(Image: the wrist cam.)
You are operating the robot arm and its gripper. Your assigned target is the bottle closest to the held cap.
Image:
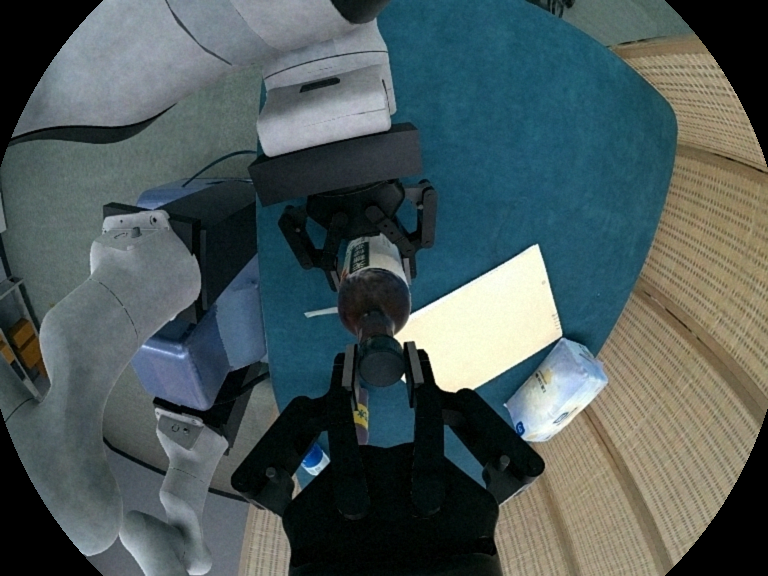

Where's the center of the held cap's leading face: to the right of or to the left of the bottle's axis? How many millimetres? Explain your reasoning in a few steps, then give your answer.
Leading end at [380, 353], bottle at [375, 343]
Gap along the axis ≈ 15.3 mm
Pushed straight on, it lands at [379, 339]
Its miss has a component of 4.7 px to the right
Scale that way ≈ 1.4 px/mm
Offset = 4.7 / 1.4 = 3.4 mm
Answer: right, 3.4 mm

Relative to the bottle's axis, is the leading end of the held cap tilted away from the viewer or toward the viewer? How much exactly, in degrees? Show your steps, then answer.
If it were straight, the held cap would be seen about 43° from end-on
It's seen about 32° from end-on
Its rear end leans 43 - 32 = 11° toward the viewer, so its leading end points away from the viewer
Answer: away, 11 degrees

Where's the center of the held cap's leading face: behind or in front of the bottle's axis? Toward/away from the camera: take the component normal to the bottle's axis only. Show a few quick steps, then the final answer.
Leading end at [380, 353], bottle at [375, 343]
Gap along the axis ≈ 15.3 mm
Pushed straight on, it lands at [379, 339]
Its miss has a component of 4.0 px toward the viewer
Scale that way ≈ 1.07 px/mm
Offset = 4.0 / 1.07 = 3.7 mm
Answer: in front
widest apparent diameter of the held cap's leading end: 45 px
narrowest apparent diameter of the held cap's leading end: 37 px
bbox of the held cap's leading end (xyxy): [358, 334, 403, 371]
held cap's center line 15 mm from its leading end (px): [381, 366]
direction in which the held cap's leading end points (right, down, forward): [-0.05, -0.32, 0.95]
